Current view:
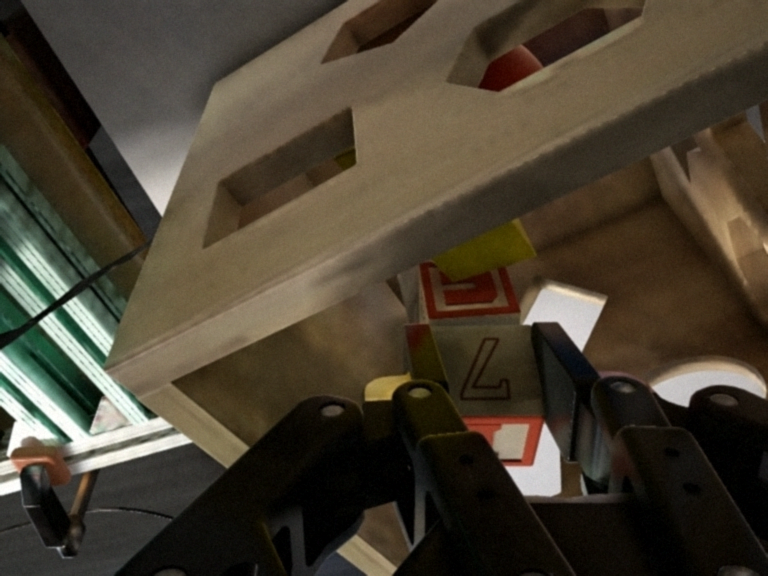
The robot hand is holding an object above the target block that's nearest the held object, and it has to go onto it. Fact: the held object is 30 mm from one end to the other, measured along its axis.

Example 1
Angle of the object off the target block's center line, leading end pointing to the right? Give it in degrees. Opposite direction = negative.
+8
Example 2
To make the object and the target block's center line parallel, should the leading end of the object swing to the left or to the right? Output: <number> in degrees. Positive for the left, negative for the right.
+8
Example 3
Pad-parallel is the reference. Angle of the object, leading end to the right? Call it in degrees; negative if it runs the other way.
+4
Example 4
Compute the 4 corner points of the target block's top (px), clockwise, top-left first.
(427, 318), (522, 311), (514, 376), (427, 383)
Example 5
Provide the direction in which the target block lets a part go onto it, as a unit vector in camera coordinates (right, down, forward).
[-0.06, -0.63, 0.77]
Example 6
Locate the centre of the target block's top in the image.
(473, 349)
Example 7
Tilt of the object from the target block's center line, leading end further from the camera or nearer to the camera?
nearer
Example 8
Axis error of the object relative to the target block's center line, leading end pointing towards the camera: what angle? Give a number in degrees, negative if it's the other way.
+9
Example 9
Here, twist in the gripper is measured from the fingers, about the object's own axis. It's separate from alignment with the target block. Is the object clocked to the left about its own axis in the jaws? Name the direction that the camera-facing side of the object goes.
yes
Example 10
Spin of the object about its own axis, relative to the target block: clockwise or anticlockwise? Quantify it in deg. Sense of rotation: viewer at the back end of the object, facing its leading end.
anticlockwise, 2 degrees
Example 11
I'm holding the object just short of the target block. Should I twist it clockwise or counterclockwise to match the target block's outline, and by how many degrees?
Clockwise, 2 degrees.
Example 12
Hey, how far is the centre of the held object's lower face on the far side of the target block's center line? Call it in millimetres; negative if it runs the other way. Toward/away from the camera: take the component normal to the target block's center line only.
-9.8
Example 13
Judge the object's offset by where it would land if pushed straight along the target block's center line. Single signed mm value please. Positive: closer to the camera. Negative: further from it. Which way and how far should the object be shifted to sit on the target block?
-9.8
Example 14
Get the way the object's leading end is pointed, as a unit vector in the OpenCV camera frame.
[0.04, -0.76, 0.65]
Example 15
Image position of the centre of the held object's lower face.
(477, 353)
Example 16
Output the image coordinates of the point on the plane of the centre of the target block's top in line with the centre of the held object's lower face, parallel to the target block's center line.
(471, 327)
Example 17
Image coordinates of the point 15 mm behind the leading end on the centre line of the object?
(480, 396)
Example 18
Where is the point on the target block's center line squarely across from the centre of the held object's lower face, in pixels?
(479, 374)
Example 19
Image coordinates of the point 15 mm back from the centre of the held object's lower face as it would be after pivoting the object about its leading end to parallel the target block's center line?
(486, 390)
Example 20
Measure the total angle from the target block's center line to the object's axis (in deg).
12 degrees
